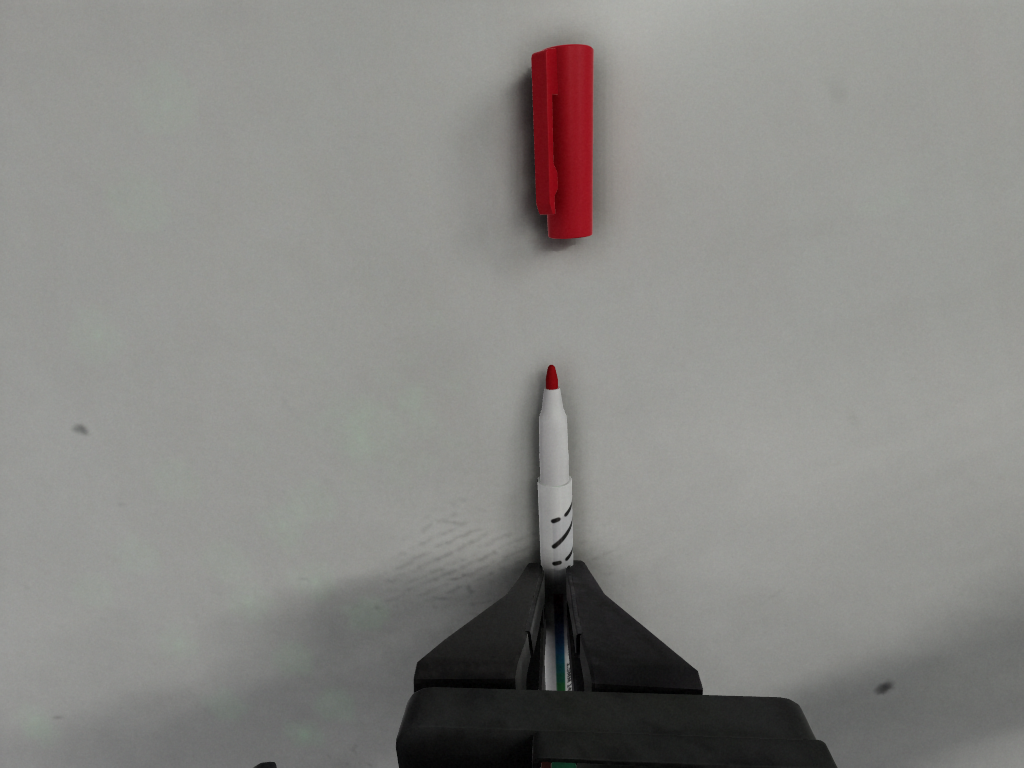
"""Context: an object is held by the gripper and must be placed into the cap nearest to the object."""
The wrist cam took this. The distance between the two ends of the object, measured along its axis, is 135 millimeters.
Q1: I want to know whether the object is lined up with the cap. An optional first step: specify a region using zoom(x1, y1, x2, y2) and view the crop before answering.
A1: zoom(300, 190, 650, 540)
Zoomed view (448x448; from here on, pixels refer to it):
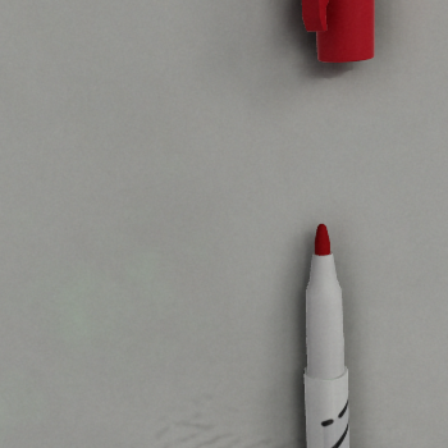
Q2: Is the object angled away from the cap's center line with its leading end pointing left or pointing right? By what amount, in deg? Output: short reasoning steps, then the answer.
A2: Leading end at [321, 223]
50 mm back along its center line: [327, 425]
If it were straight, that would be at [329, 420]
The difference has a component of 2.5 px left
At about 4.21 px/mm, that's 2.5 / 4.21 = 0.6 mm
Its tail end leans asin(0.6 / 50) = 1° that way, so its leading end points right
Answer: 1° right
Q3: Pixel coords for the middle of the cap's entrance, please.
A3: [346, 59]
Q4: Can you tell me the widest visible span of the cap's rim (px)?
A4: 49
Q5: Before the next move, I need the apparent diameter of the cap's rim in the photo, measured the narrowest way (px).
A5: 5
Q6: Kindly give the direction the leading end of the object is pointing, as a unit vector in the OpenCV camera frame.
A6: [-0.05, -0.95, -0.32]
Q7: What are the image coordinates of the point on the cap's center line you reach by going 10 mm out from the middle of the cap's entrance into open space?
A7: [347, 111]
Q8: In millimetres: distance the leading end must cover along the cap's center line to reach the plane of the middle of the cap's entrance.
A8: 34.2 mm
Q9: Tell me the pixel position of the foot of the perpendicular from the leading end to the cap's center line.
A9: [350, 226]
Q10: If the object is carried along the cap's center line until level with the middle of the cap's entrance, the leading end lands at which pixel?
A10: [314, 59]
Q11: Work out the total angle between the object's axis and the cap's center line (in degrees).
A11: 2
